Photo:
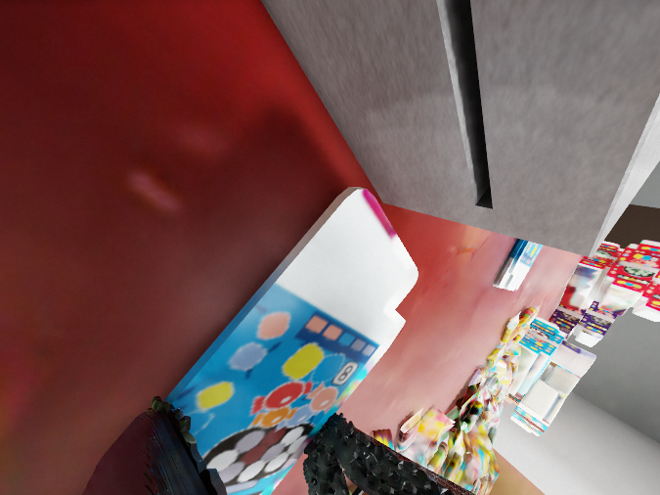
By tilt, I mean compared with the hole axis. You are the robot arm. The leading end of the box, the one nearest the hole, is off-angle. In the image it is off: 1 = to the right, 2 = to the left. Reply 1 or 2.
1
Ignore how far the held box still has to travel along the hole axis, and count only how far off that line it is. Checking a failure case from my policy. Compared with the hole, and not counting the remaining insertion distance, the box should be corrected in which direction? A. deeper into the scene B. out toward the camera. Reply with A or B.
B
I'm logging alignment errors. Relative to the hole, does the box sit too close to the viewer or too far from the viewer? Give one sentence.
It sits too far from the viewer.
